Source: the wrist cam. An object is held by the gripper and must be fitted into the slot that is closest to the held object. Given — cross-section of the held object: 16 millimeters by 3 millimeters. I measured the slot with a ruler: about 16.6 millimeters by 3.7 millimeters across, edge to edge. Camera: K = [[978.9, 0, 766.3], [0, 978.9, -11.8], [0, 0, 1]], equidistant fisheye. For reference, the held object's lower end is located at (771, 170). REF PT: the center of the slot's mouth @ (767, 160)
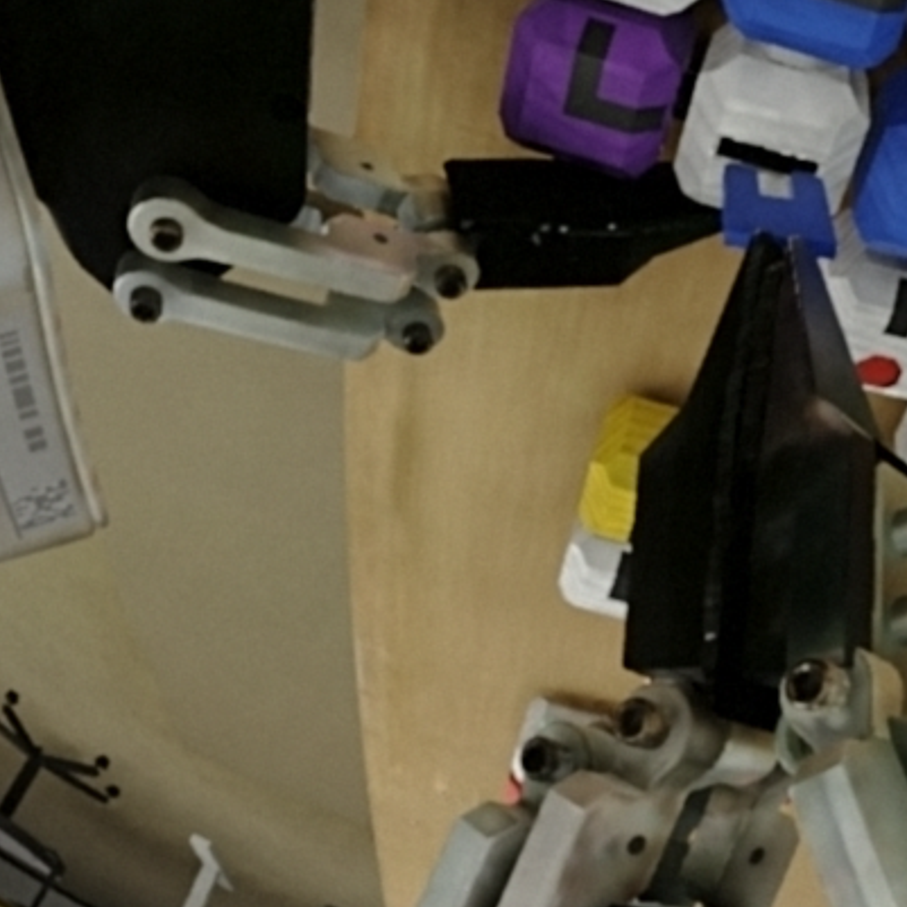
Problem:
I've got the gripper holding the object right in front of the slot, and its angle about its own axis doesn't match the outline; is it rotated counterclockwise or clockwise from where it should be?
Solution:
It's rotated 5° counterclockwise from where it should be.
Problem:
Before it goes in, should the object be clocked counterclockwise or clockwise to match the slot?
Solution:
clockwise
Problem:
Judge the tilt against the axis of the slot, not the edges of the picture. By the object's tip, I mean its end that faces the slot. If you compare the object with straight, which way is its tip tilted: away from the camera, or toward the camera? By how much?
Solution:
Away from the camera, 2 degrees
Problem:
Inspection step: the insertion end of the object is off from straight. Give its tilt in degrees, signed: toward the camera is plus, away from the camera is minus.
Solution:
-2°
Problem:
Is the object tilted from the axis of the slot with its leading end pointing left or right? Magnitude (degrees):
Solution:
Left, 7°
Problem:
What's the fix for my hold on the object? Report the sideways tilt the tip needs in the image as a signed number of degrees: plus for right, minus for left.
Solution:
7°
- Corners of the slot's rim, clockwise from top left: (720, 136), (820, 164), (813, 184), (714, 156)
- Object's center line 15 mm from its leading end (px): (778, 219)
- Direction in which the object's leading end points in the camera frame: [-0.06, -0.31, 0.95]
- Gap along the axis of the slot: 3 mm
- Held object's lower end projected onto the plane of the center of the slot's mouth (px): (772, 161)
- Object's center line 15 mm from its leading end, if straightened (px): (764, 220)
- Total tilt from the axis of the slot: 7°
